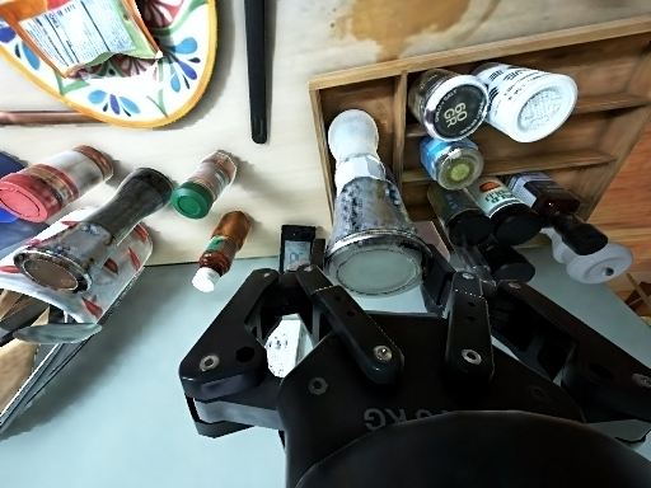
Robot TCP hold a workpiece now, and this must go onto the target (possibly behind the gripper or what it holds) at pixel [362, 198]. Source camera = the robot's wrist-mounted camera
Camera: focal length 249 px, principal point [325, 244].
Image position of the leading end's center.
[368, 205]

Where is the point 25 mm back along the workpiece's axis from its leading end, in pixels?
[370, 229]

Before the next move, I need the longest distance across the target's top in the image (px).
51 px

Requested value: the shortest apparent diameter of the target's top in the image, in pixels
44 px

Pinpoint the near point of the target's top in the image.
[358, 174]

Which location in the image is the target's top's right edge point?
[388, 193]

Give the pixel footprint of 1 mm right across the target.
1.3

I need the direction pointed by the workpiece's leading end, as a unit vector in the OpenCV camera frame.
[0.04, -0.76, 0.65]

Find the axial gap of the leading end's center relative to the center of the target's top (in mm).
17.5 mm

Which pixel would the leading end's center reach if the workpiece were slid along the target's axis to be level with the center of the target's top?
[366, 193]

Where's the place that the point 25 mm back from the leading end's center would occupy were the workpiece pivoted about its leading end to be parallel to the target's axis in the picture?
[371, 224]

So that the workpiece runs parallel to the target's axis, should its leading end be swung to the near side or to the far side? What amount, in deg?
Far side, 9°

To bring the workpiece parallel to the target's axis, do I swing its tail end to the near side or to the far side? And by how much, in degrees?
Near side, 9°

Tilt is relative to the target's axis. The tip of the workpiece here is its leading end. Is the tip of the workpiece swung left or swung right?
It's swung right.

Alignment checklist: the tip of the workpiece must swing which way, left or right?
left
